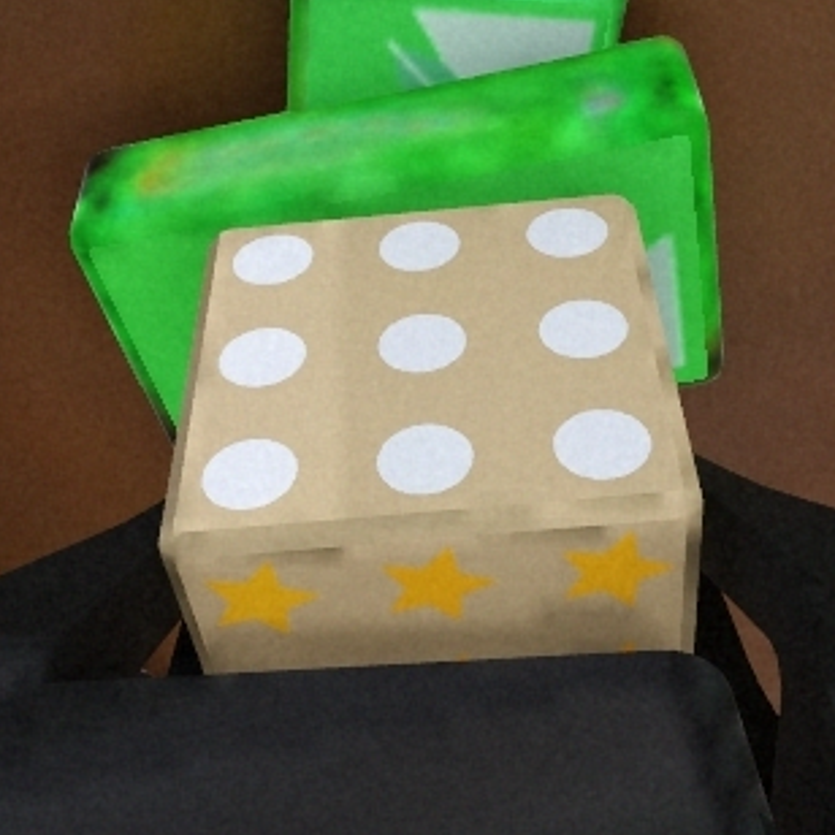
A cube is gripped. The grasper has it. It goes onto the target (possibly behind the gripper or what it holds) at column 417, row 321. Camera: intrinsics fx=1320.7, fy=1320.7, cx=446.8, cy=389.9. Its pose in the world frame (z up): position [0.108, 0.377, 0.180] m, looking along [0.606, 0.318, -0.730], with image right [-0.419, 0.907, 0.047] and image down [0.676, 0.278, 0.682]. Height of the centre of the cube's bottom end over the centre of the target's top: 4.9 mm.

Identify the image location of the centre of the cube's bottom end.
(438, 361)
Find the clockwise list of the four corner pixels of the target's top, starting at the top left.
(71, 244), (702, 121), (723, 388), (188, 481)
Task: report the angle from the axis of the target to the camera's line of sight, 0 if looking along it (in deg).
40.1°
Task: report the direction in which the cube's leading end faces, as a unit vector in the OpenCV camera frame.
[-0.03, -0.68, 0.73]
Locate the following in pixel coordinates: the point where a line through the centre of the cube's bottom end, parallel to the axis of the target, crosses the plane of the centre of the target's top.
(437, 338)
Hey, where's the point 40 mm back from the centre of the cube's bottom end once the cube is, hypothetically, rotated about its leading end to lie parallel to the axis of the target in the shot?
(452, 589)
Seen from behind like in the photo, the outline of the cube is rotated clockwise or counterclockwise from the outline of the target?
clockwise
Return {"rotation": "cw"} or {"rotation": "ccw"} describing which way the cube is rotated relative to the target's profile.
{"rotation": "cw"}
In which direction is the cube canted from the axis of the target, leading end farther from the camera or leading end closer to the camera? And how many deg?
farther, 0.2°
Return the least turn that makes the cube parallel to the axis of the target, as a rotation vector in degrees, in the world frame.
[-1, 0, 0]
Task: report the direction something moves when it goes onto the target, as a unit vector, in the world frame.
[0.00, 0.00, -1.00]
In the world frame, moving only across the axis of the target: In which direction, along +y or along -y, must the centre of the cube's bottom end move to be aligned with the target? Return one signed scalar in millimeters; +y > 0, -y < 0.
-3.9
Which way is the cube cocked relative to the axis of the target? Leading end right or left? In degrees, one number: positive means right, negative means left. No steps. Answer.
+0.9
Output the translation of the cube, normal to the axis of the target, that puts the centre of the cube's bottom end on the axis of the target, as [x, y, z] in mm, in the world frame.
[-1.9, -3.9, 0.0]
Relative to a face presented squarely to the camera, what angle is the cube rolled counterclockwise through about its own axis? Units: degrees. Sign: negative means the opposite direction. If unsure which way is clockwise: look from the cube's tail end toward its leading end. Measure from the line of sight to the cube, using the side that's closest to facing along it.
+3.7
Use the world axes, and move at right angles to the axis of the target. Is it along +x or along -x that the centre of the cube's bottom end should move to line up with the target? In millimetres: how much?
-x, 1.9 mm
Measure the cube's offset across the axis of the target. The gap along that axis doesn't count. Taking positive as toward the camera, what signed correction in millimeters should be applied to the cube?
+3.5 mm
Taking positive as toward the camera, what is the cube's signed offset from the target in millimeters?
-3.5 mm
